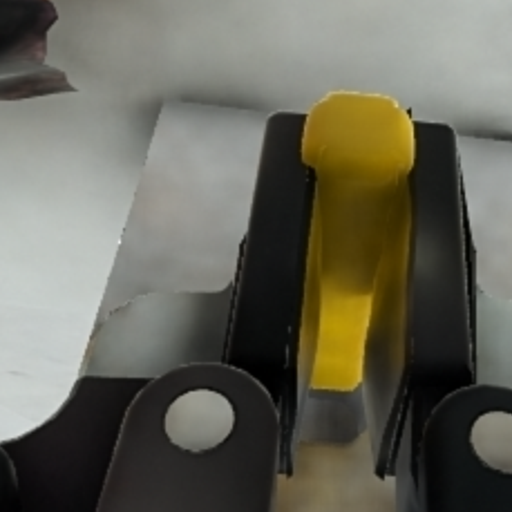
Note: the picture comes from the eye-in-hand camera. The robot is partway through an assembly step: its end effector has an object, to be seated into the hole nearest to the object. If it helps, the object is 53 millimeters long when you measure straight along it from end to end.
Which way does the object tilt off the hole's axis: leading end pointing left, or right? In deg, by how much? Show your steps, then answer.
Leading end at (331,357)
50 mm back along its center line: (361,140)
If it were straight, that would be at (373,140)
The difference has a component of 12.0 px left
At about 8.85 px/mm, that's 12.0 / 8.85 = 1.4 mm
Its back end leans asin(1.4 / 50) = 2° that way, so its leading end points right
Answer: 2° right

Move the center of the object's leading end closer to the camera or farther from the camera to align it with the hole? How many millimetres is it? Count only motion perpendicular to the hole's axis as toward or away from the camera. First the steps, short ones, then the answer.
Leading end at (331,357), hole at (325,396)
Gap along the axis ≈ 2.8 mm
Pushed straight in, it lands at (329,365)
Its miss has a component of 31.0 px farther from the camera
Scale that way ≈ 5.54 px/mm
Offset = 31.0 / 5.54 = 5.6 mm
Answer: 5.6 mm closer

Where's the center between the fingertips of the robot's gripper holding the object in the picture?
(354,178)

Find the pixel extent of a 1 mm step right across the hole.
6.2

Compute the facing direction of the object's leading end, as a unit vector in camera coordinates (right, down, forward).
[-0.11, 0.64, 0.76]

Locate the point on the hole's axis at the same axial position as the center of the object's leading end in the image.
(327,388)
